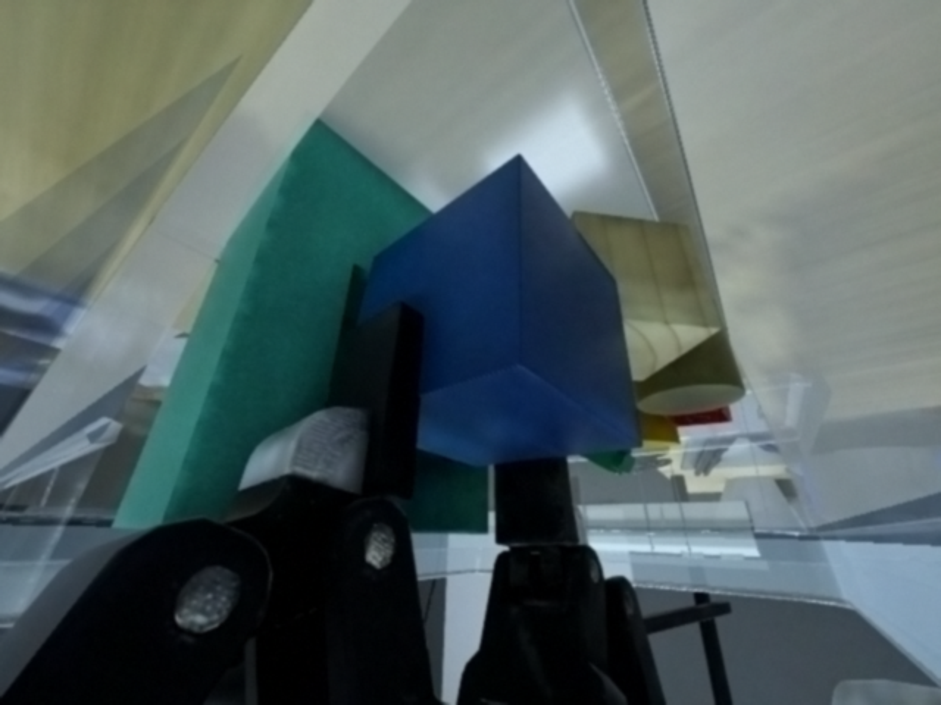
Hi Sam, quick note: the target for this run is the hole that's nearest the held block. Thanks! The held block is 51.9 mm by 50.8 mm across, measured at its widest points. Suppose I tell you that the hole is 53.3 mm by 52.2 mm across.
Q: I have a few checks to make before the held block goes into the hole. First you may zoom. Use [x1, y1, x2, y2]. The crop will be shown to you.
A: [260, 195, 770, 705]
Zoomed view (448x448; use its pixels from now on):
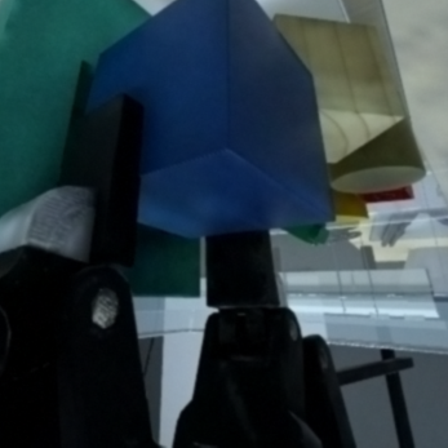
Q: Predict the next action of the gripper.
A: Roll the held block 4° anticlockwise, as seen from its tail end. Then guide it straight in.
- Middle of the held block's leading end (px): [146, 149]
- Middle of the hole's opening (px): [134, 153]
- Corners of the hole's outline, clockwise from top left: [81, 59], [183, 118], [181, 237], [51, 210]
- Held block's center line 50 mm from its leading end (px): [278, 101]
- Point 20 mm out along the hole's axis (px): [174, 137]
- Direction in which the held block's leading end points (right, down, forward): [-0.76, 0.27, 0.60]
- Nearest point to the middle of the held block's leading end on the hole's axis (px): [146, 148]
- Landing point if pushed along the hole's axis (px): [134, 154]
